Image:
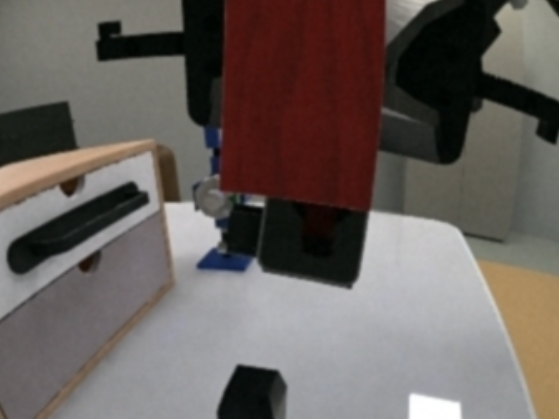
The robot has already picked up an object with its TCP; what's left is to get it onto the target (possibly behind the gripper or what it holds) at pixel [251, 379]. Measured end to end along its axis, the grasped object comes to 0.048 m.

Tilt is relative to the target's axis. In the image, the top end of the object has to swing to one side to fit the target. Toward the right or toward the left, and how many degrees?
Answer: Toward the left, 7°

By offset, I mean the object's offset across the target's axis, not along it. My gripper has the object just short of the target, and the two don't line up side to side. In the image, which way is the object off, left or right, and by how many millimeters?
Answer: Right, 10.2 mm

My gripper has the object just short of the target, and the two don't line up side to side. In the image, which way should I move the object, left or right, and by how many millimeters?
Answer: Left, 10.2 mm

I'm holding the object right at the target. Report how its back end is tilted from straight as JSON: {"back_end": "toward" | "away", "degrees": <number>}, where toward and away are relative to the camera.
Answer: {"back_end": "away", "degrees": 7}

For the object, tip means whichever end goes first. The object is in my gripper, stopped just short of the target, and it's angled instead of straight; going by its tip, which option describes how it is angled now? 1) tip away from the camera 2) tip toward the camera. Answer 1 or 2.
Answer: 2

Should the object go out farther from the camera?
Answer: No
